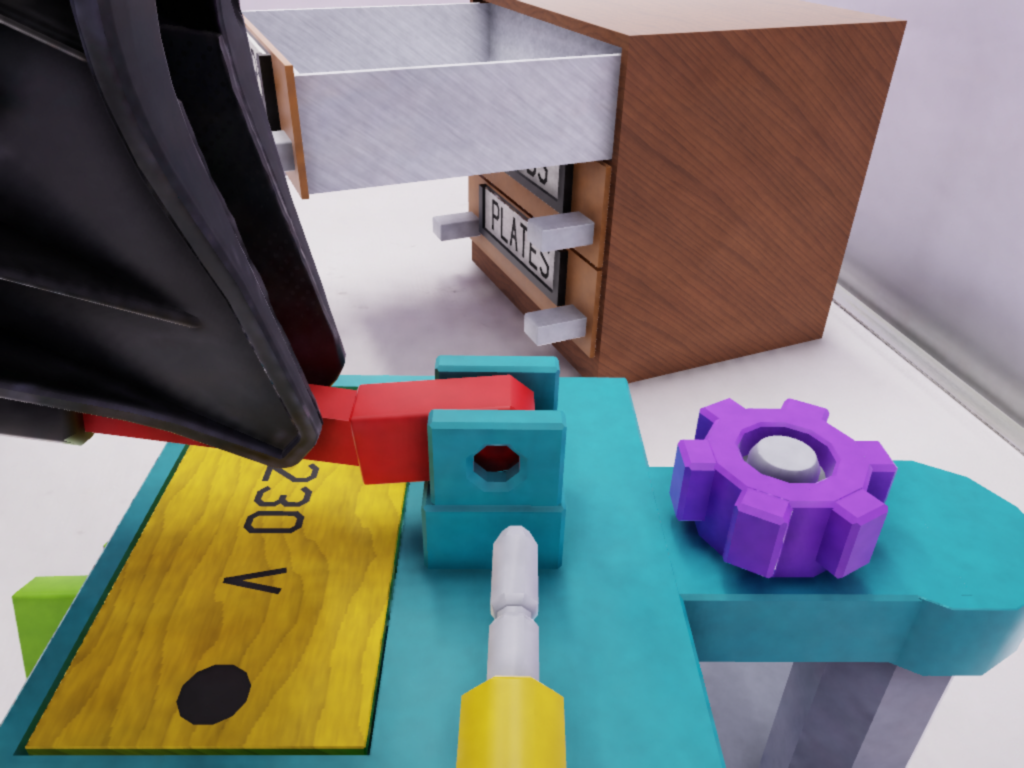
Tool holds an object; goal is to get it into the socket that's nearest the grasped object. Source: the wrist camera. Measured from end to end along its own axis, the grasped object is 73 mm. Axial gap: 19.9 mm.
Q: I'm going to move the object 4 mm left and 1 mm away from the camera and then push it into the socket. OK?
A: Not yet. Tilt the object's tail end 3° towards the camera, pivoting on its leading end. Then make that move, and guide it straight in.
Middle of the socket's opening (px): (496, 468)
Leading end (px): (515, 534)
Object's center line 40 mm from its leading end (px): (511, 742)
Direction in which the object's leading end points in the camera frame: [0.02, -0.59, 0.80]
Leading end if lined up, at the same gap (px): (495, 536)
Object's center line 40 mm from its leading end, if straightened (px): (516, 732)
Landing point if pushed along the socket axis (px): (515, 465)
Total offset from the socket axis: 4 mm
